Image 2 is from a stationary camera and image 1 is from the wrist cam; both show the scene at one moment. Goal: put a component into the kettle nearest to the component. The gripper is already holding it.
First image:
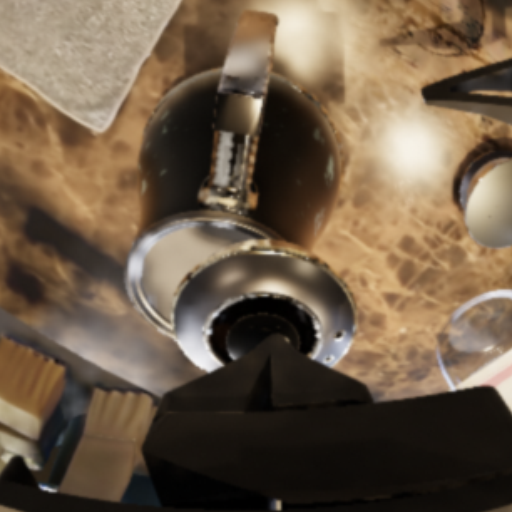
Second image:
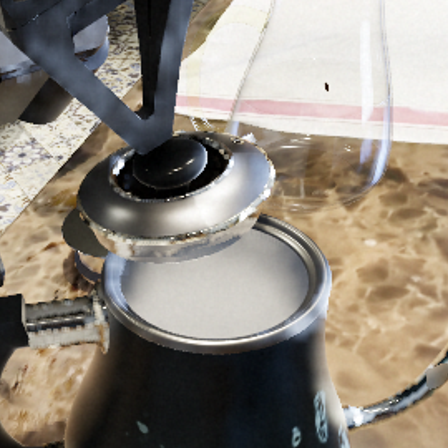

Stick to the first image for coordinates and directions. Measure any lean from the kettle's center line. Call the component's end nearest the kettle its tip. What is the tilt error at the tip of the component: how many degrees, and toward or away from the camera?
6° away from the camera
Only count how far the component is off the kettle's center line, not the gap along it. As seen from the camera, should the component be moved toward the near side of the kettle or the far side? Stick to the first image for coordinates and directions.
far
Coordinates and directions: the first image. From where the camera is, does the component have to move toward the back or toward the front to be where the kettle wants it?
back
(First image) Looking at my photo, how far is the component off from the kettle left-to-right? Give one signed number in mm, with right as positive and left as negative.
+24.4 mm
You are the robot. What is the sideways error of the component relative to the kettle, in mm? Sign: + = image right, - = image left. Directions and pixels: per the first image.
+24.4 mm
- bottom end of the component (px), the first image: [264, 306]
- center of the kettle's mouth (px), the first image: [213, 295]
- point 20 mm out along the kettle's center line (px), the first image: [207, 325]
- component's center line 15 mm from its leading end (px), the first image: [263, 328]
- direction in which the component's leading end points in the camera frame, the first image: [0.07, -0.50, 0.86]
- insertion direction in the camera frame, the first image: [0.09, -0.59, 0.80]
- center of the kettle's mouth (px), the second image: [211, 267]
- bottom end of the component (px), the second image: [174, 212]
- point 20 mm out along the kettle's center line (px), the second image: [214, 226]
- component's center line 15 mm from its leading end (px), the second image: [171, 181]
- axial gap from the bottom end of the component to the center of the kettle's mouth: 12.9 mm
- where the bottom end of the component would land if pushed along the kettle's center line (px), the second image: [174, 237]
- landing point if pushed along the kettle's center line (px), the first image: [265, 286]
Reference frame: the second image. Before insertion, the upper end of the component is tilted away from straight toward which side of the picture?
Left
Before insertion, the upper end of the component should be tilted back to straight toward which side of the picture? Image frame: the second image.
Right
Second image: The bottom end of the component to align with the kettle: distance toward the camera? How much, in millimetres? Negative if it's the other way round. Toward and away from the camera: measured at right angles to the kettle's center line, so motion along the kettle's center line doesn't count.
21.2
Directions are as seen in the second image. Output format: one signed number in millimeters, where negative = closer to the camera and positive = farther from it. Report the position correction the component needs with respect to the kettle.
-21.2
